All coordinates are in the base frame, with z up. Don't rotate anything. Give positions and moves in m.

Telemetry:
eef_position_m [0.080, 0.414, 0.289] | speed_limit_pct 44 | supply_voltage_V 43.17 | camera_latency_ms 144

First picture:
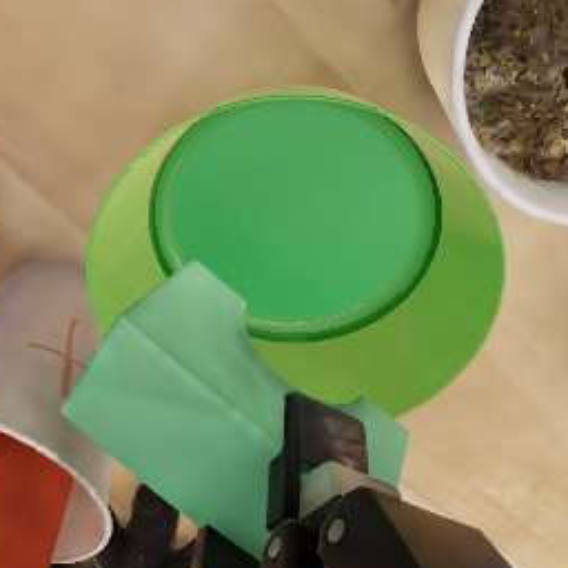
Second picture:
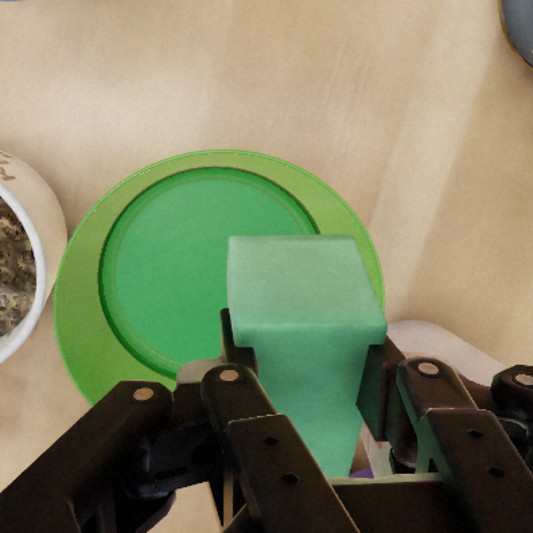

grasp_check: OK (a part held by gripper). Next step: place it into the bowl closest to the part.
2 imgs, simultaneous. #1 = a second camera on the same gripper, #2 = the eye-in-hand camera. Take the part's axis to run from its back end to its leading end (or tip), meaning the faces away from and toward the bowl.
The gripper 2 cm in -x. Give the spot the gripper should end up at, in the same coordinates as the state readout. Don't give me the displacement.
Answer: [0.060, 0.414, 0.289]
